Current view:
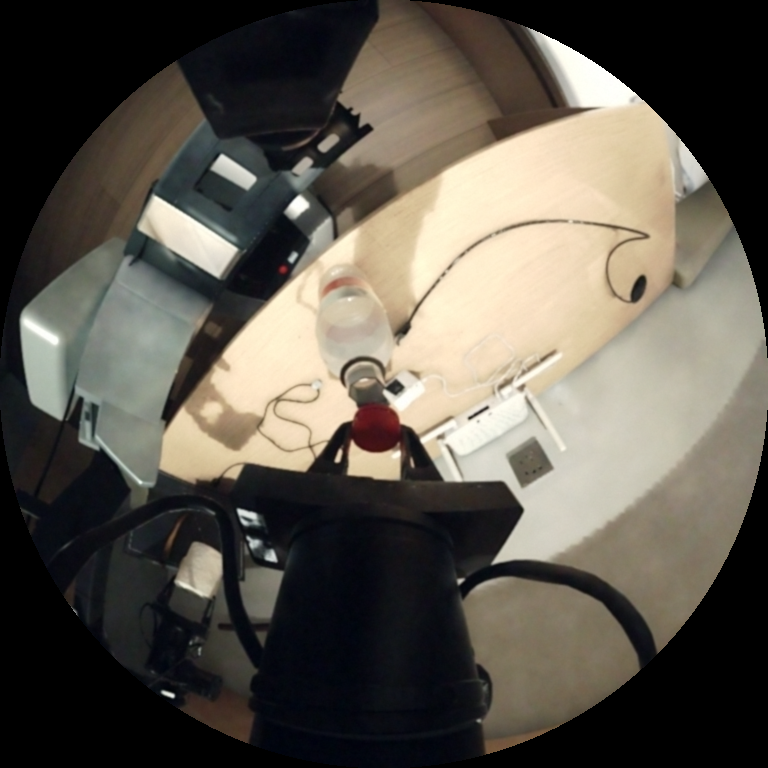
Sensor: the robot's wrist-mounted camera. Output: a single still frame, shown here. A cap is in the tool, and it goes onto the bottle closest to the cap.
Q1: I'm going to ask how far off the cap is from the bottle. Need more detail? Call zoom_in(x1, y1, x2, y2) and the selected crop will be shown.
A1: zoom_in(330, 350, 450, 470)
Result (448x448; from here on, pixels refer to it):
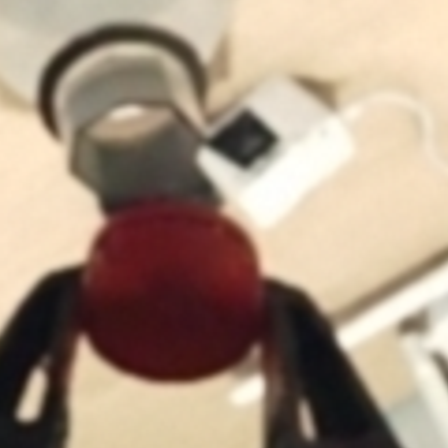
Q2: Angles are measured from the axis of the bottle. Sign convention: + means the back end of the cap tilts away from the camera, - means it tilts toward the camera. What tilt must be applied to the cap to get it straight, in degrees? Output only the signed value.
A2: +4
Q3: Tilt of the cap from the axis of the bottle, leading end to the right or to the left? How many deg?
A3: Right, 12 degrees
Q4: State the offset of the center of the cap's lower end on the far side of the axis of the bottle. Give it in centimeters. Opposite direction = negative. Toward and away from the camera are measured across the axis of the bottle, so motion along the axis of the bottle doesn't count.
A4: +1.2
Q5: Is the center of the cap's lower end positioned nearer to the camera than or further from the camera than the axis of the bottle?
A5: Further
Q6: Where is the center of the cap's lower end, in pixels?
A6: [173, 263]
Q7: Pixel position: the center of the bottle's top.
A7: [136, 154]
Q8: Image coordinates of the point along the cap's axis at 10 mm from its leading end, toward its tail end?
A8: [171, 307]
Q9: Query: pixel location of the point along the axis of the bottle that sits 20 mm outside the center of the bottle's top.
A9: [155, 237]
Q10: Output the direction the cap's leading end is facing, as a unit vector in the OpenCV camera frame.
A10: [0.01, -0.65, 0.76]
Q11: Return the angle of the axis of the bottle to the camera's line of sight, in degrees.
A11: 44 degrees
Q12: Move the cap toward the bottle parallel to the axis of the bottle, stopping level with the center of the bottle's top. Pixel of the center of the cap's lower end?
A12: [157, 195]
